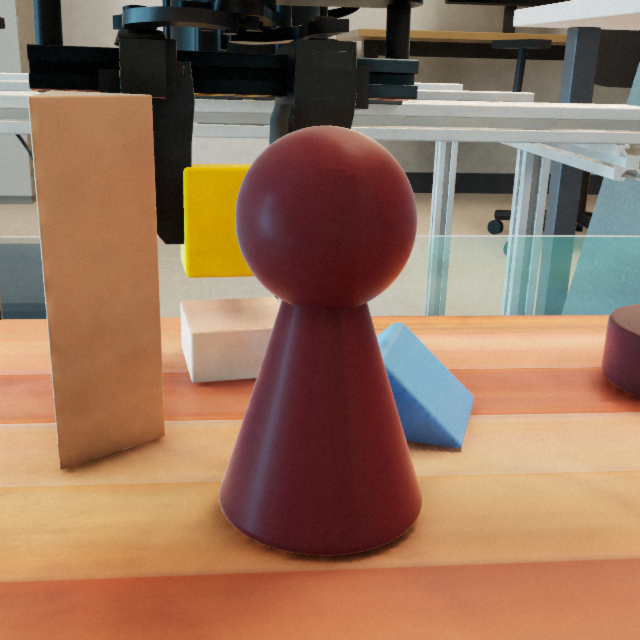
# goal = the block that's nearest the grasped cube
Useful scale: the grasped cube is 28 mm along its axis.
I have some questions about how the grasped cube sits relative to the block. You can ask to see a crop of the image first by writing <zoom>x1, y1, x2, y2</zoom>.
<zoom>90, 100, 350, 360</zoom>
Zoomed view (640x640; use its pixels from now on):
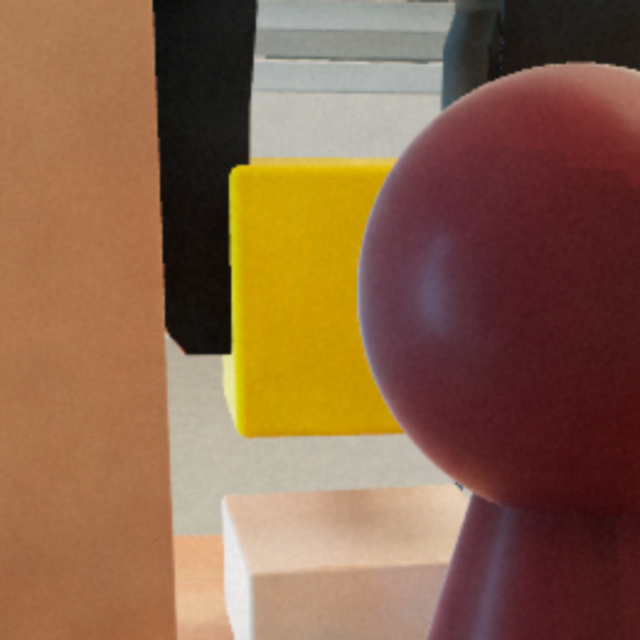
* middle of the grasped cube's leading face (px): [356, 415]
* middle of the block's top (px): [360, 524]
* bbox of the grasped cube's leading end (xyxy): [223, 395, 501, 439]
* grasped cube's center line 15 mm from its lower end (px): [354, 282]
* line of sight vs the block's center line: 72 degrees
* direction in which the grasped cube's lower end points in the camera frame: [-0.01, 0.98, 0.22]
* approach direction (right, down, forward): [-0.03, 0.95, 0.31]
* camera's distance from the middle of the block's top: 22.2 cm
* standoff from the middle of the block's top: 11.3 mm
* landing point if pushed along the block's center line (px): [357, 511]
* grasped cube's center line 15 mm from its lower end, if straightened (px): [355, 284]
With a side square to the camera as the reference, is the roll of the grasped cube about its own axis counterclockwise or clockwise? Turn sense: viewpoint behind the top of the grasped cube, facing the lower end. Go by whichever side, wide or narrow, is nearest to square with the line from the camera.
counterclockwise
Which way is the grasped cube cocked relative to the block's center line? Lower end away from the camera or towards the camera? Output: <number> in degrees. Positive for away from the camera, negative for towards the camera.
-6
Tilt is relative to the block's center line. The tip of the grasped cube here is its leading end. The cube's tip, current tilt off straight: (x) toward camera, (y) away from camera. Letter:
x
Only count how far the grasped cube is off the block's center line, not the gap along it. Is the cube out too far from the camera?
Yes
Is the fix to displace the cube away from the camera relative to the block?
No
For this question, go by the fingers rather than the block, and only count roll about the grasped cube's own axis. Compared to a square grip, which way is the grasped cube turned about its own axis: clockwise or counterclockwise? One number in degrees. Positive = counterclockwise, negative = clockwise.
-2
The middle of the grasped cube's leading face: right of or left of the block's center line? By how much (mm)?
0.4 mm left
